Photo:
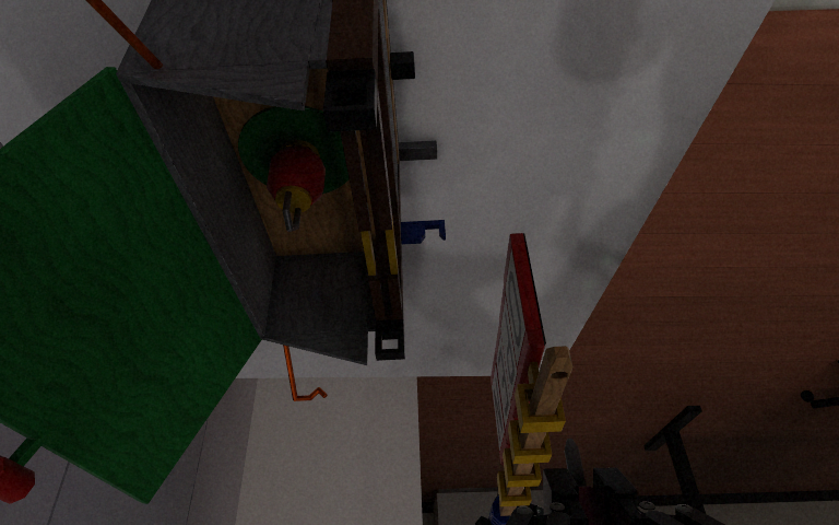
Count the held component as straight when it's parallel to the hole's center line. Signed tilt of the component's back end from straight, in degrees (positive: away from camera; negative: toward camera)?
-5°

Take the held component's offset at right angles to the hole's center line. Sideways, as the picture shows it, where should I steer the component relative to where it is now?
Further right

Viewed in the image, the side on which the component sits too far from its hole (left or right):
Left
